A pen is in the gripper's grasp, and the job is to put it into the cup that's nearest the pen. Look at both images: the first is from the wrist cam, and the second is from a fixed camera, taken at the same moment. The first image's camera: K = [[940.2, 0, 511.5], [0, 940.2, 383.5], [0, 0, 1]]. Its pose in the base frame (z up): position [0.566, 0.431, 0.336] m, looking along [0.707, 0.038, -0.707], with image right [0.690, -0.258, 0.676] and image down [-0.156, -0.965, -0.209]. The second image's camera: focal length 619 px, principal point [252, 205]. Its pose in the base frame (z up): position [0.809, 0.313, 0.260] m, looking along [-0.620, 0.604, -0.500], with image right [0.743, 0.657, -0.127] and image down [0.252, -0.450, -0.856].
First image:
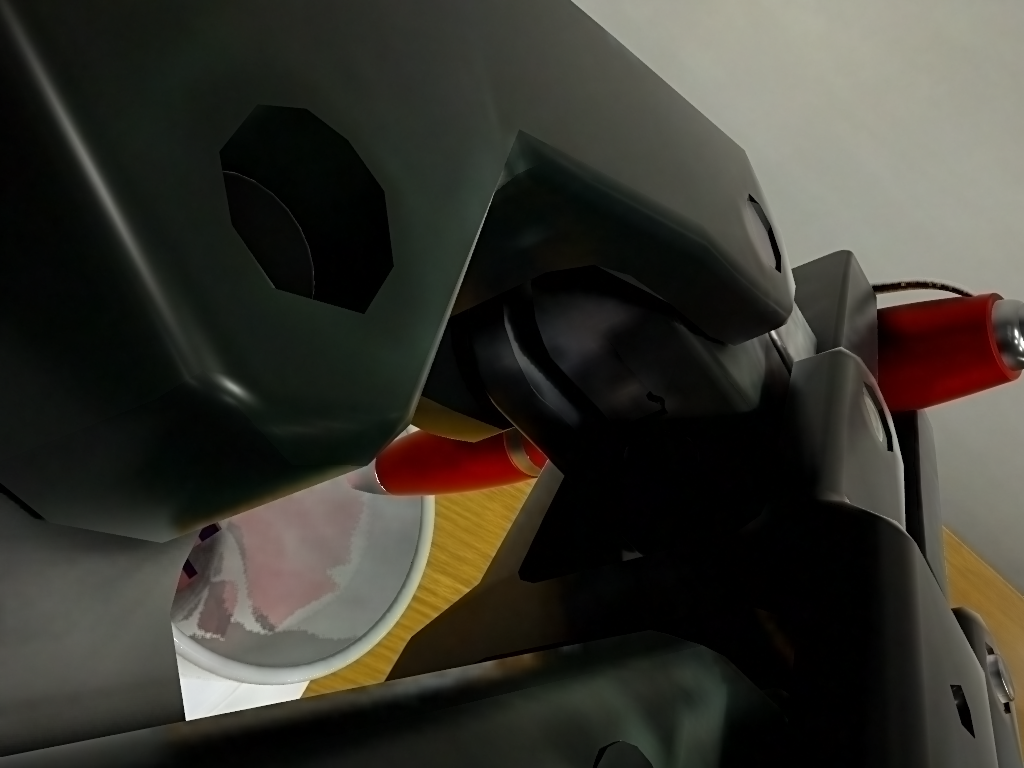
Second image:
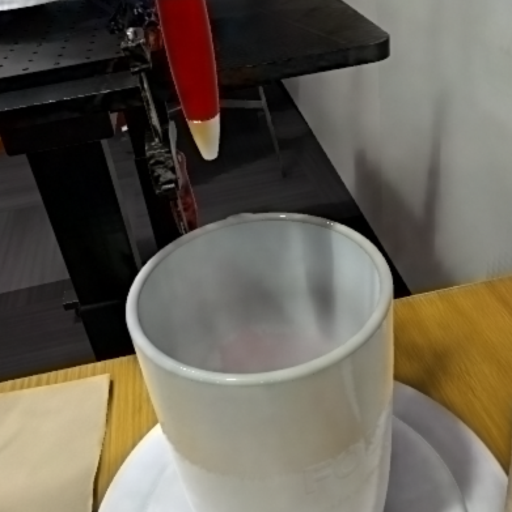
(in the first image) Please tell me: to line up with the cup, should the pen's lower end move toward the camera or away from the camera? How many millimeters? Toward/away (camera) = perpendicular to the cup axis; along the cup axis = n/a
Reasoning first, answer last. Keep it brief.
The first image: leading end at [353, 478], cup at [292, 491]
The second image: leading end at [210, 157], cup at [257, 281]
Let g be the gap along the axis, d the offset away from the first image's camera, and s the offset downward in the first image
s ≈ 0.5 mm
In the first image it looks 12.3 mm out along the axis: 0.51 g + 0.86 d = 12.3
In the second image it looks 40.5 mm out along the axis: 0.8 g - 0.45 d - 0.4 s = 40.5
Solving: g = 44.2 mm, d = -11.9 mm
Answer: 11.9 mm away
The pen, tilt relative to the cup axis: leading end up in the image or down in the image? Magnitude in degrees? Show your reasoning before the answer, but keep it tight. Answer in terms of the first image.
Leading end at [353, 478]
50 mm back along its center line: [526, 440]
If it were straight, that would be at [524, 436]
The difference has a component of 4.7 px down in the image
At about 6.14 px/mm, that's 4.7 / 6.14 = 0.8 mm
Its back end leans asin(0.8 / 50) = 1° that way, so its leading end points up in the image
Answer: 1° up
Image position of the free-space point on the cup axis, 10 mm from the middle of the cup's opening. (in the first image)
[313, 485]
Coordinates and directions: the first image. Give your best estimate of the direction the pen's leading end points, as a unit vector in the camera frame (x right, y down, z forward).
[-0.68, 0.19, 0.71]
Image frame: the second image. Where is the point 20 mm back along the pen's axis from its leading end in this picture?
[199, 98]
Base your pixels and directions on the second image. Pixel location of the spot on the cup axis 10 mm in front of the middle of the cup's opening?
[253, 257]
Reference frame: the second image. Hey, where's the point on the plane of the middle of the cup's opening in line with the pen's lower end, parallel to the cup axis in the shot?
[231, 270]
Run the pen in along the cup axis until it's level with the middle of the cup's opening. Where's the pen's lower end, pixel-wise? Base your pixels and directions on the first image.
[248, 504]
